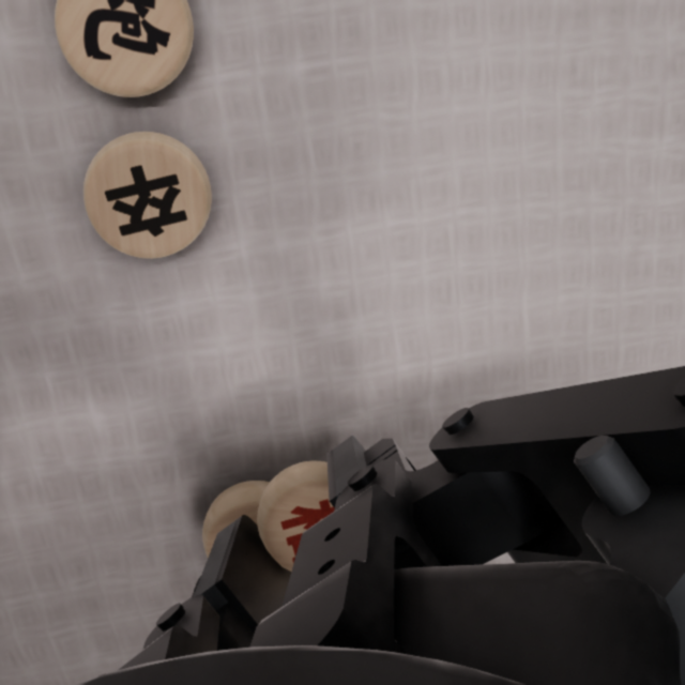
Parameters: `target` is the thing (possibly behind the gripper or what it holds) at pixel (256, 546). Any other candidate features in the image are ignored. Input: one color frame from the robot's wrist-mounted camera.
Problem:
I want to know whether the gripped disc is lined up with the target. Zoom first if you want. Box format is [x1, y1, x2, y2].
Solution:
[150, 320, 460, 630]
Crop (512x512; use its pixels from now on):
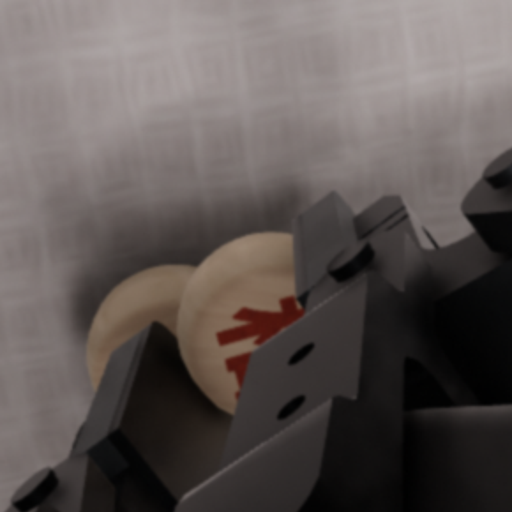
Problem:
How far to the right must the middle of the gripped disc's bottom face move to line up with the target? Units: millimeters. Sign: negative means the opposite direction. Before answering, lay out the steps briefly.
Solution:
Leading end at [265, 306], target at [175, 373]
Gap along the axis ≈ 2.7 mm
Pushed straight on, it lands at [263, 295]
Its miss has a component of 97.9 px to the right
Scale that way ≈ 7.22 px/mm
Offset = 97.9 / 7.22 = 13.6 mm
Answer: -13.6
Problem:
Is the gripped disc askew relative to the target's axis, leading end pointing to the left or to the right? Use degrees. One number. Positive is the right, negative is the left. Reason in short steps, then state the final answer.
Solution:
Leading end at [265, 306]
10 mm back along its center line: [275, 344]
If it were straight, that would be at [274, 348]
The difference has a component of 1.4 px to the right
At about 7.73 px/mm, that's 1.4 / 7.73 = 0.2 mm
Its back end leans asin(0.2 / 10) = 1° that way, so its leading end points to the left
Answer: -1
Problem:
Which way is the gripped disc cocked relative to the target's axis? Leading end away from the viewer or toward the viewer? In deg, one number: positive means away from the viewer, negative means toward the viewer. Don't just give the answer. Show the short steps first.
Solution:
If it were straight, the gripped disc would be seen about 33° from end-on
It's seen about 30° from end-on
Its back end leans 33 - 30 = 3° toward the viewer, so its leading end points away from the viewer
Answer: 3
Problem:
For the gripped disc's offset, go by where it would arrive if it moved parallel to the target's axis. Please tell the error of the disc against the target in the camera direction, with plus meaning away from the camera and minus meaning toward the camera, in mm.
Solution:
-10.3 mm
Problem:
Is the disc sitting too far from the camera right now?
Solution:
No
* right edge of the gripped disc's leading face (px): [349, 292]
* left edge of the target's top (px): [92, 386]
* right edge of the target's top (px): [257, 359]
